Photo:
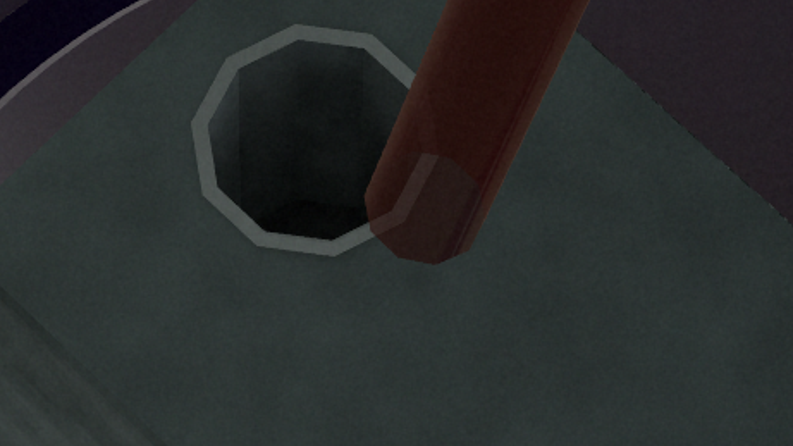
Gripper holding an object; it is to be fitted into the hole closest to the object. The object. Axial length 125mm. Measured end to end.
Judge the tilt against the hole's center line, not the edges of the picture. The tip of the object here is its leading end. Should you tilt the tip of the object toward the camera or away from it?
away
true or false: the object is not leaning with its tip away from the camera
true
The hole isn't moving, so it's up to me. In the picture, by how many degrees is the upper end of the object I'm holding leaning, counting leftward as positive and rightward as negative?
-8°
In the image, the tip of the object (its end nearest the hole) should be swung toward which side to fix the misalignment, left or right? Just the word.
right
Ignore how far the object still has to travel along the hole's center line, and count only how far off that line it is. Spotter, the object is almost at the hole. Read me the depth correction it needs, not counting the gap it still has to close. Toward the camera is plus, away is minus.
-3.7 mm
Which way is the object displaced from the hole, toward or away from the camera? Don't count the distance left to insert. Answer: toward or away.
toward
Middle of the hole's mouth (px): (314, 139)
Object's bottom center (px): (424, 207)
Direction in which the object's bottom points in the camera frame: [-0.08, 0.40, 0.91]
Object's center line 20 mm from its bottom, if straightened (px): (434, 50)
